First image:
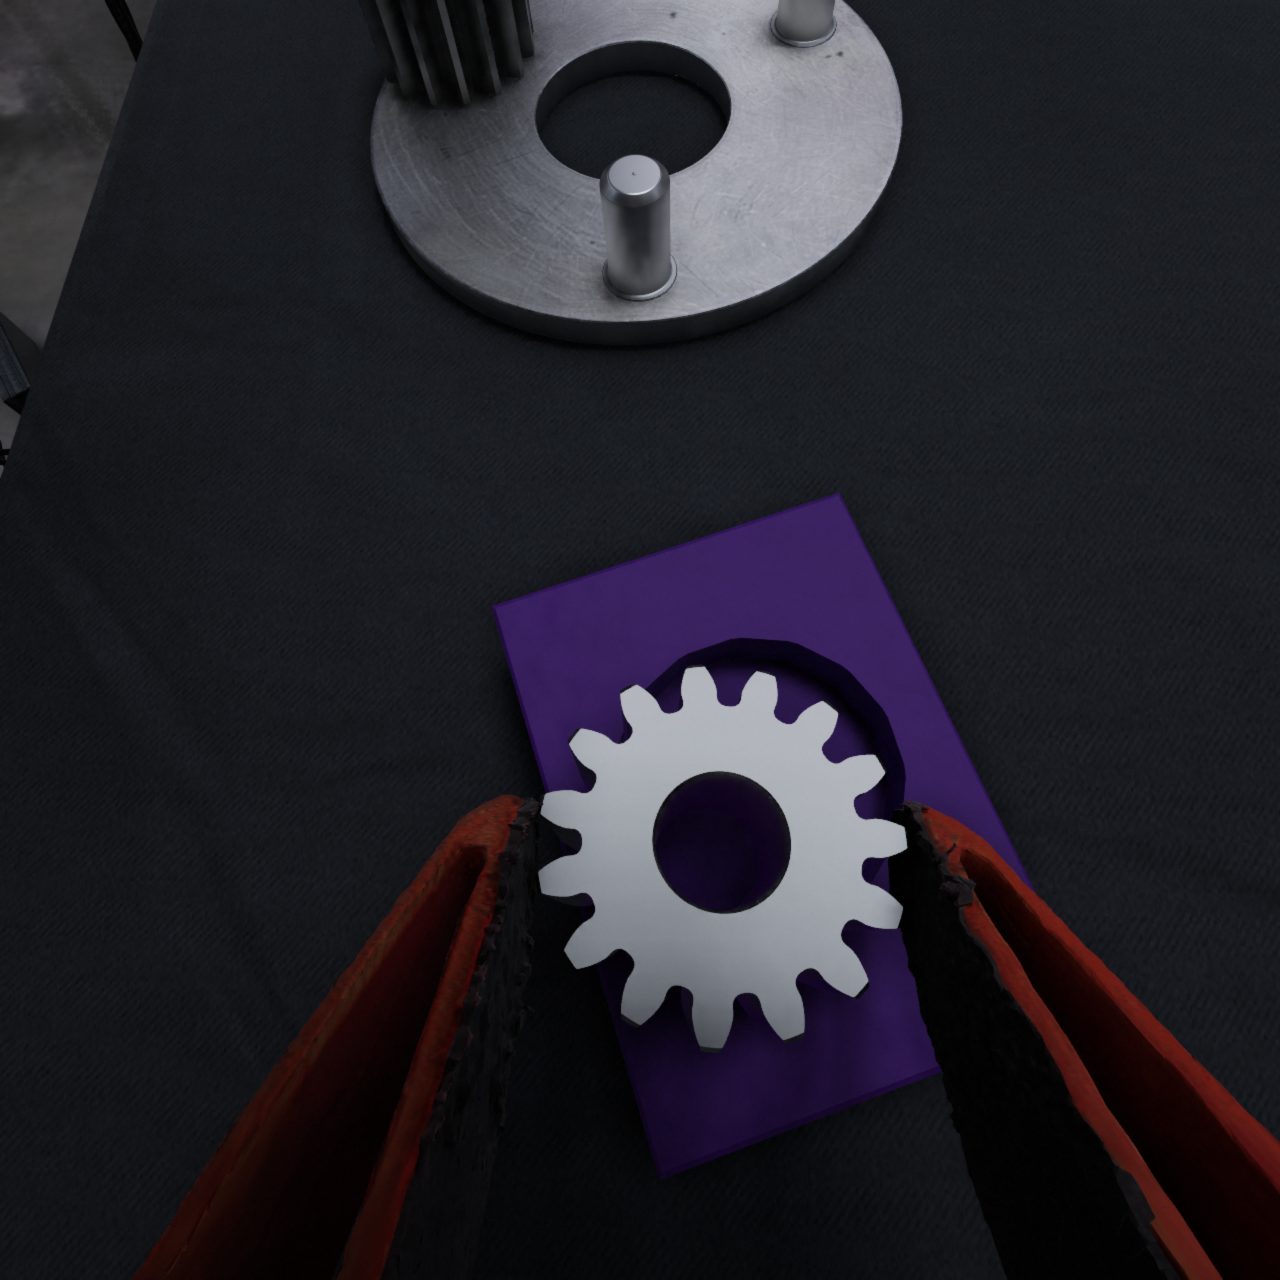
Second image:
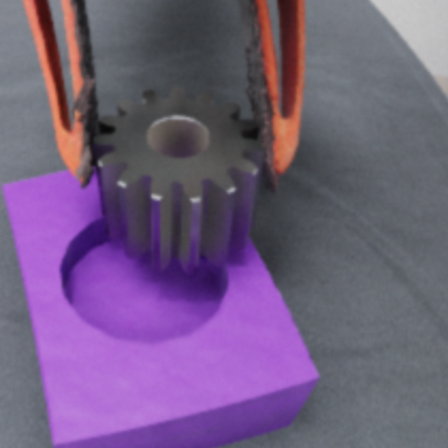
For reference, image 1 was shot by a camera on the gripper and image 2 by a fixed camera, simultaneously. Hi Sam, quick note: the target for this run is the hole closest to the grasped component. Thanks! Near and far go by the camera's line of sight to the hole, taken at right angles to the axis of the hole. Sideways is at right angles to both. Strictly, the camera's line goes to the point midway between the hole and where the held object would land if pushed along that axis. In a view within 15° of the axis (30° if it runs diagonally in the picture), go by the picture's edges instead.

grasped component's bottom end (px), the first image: [704, 862]
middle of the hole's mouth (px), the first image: [759, 773]
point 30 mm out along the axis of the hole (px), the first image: [785, 734]
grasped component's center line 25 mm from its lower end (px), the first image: [721, 840]
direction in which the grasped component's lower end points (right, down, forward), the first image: [0.01, 0.37, 0.93]
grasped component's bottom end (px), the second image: [178, 212]
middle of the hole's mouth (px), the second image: [144, 269]
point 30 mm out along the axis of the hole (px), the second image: [145, 180]
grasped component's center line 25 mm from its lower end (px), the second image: [178, 138]
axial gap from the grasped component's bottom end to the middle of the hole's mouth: 8 mm
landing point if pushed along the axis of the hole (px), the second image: [177, 232]
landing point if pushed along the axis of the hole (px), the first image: [702, 864]
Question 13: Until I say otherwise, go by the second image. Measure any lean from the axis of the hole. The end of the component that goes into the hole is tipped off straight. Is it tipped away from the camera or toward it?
away
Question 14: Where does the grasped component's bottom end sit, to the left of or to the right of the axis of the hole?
right
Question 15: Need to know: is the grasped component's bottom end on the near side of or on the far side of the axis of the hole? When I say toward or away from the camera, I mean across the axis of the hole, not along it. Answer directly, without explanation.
far side
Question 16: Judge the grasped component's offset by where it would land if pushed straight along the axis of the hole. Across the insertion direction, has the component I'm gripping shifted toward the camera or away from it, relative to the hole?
It has shifted away from the camera.
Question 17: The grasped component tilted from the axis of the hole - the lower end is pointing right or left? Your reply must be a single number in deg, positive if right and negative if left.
+2.1
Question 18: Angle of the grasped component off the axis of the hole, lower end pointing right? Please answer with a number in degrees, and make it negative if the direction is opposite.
+2.1
